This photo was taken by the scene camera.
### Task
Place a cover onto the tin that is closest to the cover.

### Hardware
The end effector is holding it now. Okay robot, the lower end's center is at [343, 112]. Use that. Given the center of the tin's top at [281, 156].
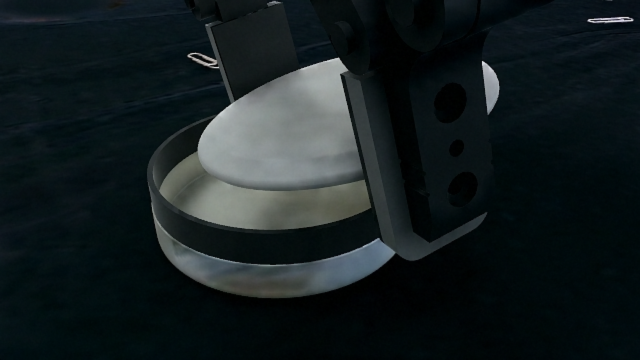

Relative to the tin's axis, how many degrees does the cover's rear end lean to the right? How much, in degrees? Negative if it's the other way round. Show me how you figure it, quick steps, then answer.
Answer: Lower end at [343, 112]
10 mm back along its center line: [334, 74]
If it were straight, that would be at [344, 74]
The difference has a component of 9.8 px to the left
At about 4.2 px/mm, that's 9.8 / 4.2 = 2.3 mm
Its rear end leans asin(2.3 / 10) = 13° that way, so its lower end points to the right
Answer: -13
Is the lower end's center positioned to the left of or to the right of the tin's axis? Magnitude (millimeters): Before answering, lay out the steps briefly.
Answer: Lower end at [343, 112], tin at [281, 156]
Gap along the axis ≈ 18.1 mm
Pushed straight on, it lands at [343, 176]
Its miss has a component of 61.1 px to the right
Scale that way ≈ 3.68 px/mm
Offset = 61.1 / 3.68 = 16.6 mm
Answer: Right, 16.6 mm
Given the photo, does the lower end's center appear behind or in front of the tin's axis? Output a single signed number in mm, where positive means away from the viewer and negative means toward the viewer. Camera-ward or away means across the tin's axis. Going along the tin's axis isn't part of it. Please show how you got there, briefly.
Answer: Lower end at [343, 112], tin at [281, 156]
Gap along the axis ≈ 18.1 mm
Pushed straight on, it lands at [343, 176]
Its miss has a component of 21.1 px toward the viewer
Scale that way ≈ 1.81 px/mm
Offset = 21.1 / 1.81 = 11.7 mm
Answer: -11.7
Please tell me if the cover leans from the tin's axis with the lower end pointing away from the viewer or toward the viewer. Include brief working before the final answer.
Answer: If it were straight, the cover would be seen about 66° from end-on
It's seen about 68° from end-on
Its rear end leans 68 - 66 = 2° away from the viewer, so its lower end points toward the viewer
Answer: Toward
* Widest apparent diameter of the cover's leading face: 306 px
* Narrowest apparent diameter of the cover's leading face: 117 px
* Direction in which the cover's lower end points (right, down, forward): [0.24, 0.85, 0.46]
